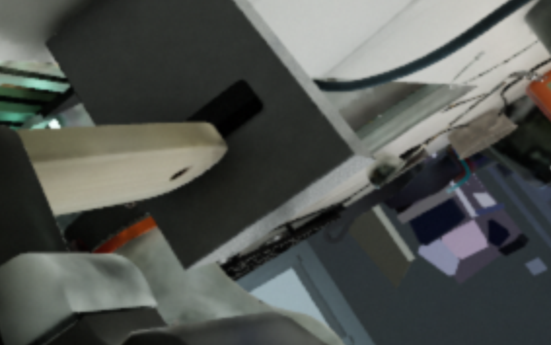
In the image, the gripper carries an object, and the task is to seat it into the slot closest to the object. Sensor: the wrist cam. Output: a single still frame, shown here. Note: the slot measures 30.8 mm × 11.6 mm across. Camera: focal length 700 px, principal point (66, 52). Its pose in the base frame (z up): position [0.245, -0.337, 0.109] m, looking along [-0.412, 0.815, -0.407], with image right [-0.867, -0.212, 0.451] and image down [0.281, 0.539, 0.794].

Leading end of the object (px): (201, 158)
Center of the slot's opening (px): (213, 122)
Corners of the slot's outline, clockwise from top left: (163, 136), (242, 76), (265, 107), (184, 167)
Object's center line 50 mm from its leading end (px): (117, 165)
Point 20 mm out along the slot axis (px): (190, 117)
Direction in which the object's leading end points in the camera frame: [0.56, 0.09, 0.82]
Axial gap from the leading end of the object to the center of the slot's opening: 2.5 mm
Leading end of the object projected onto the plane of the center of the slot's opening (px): (204, 158)
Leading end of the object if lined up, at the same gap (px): (210, 121)
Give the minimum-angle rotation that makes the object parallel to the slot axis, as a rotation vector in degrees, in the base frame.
[0, 0, -6]
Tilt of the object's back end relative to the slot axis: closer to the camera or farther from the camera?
Farther
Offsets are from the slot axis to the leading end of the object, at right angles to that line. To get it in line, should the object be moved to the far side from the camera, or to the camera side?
To the camera side, 1.2 mm.
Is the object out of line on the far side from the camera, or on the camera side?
On the far side from the camera, 1.2 mm.
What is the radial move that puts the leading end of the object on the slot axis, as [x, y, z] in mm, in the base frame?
[-5.7, -6.1, -7.4]
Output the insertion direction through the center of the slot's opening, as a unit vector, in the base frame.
[-0.73, 0.68, 0.00]
